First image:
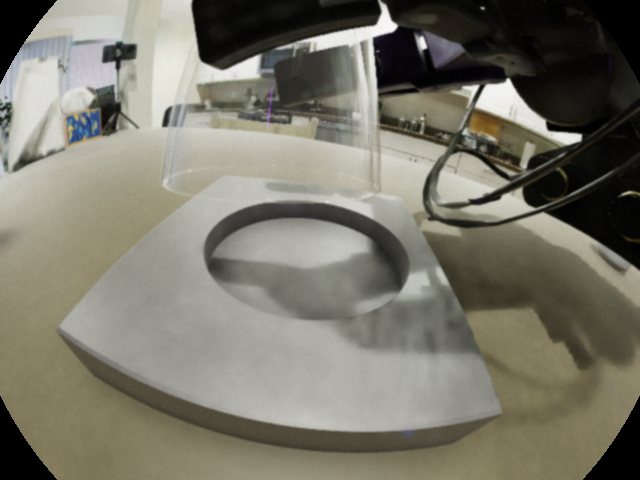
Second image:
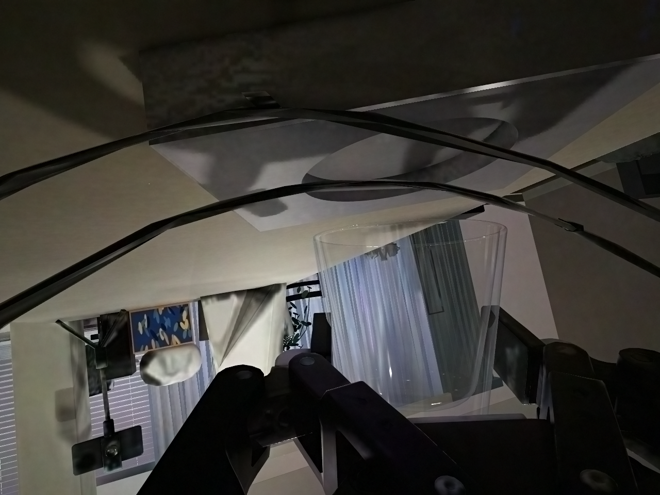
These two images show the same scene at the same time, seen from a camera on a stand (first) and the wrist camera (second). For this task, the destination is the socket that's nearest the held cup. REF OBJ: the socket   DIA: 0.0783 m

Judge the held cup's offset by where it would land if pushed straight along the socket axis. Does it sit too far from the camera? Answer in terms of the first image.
Yes.
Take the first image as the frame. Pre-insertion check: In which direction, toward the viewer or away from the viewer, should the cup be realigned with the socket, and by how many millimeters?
Toward the viewer, 4.1 mm
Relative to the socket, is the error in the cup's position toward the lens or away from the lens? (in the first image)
Away from the lens
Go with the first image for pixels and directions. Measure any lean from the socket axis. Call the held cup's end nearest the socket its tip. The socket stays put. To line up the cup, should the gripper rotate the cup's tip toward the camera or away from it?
Rotate the tip 8.6° away from the camera.
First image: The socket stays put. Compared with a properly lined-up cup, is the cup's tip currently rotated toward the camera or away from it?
The tip is rotated 8.6° toward the camera.
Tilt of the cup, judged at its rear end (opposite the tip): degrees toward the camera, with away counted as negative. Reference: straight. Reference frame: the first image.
-8.6°
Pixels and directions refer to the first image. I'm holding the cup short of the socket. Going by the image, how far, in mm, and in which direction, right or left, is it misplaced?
15.3 mm, left
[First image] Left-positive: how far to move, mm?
-15.3 mm
